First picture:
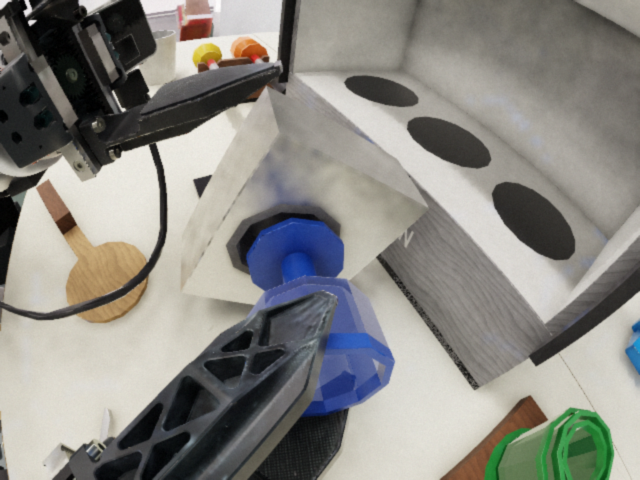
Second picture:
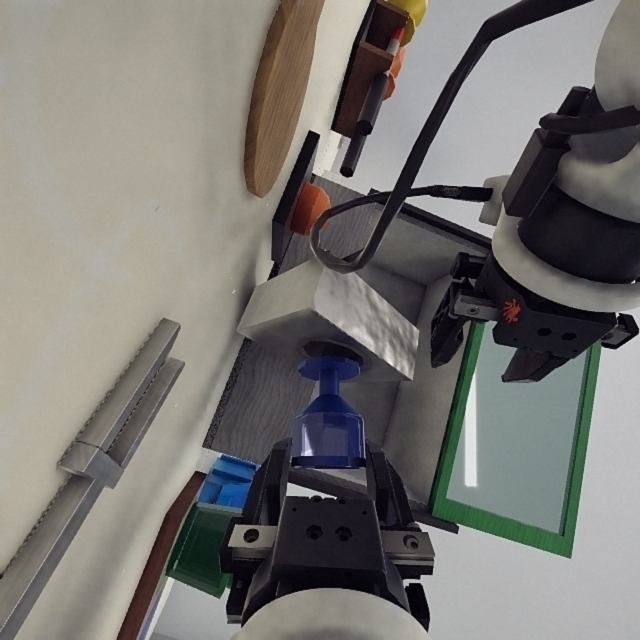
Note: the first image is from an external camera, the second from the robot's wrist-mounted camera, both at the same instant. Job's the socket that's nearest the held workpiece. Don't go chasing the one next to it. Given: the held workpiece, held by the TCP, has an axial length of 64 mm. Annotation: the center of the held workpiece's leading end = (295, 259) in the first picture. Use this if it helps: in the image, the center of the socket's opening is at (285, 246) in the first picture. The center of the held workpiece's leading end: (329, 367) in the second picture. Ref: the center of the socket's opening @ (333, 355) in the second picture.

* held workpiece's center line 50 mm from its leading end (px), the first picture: (316, 352)
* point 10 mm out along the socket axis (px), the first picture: (289, 264)
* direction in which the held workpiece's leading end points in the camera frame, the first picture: [-0.19, -0.58, 0.79]
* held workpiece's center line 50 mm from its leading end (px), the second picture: (329, 442)
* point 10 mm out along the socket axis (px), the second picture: (329, 368)
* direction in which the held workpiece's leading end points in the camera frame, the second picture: [0.02, -0.88, 0.47]
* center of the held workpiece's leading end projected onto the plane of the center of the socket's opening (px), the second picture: (331, 357)
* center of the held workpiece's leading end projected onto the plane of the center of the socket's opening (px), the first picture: (292, 245)
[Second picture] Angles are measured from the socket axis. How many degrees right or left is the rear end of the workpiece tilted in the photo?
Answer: 14° right.
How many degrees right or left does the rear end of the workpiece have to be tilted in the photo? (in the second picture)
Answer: 14° left.
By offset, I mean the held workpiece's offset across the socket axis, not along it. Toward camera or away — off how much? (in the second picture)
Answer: 3.5 mm away from the camera.
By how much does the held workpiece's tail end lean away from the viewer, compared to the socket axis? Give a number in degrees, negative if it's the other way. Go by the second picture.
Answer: -1
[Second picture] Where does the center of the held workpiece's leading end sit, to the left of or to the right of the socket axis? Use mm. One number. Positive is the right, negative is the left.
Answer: -0.4
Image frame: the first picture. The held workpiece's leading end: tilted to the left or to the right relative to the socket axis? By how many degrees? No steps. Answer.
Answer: right, 1 degree
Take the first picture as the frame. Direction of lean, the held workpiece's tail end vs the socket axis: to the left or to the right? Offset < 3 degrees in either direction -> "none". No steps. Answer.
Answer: none
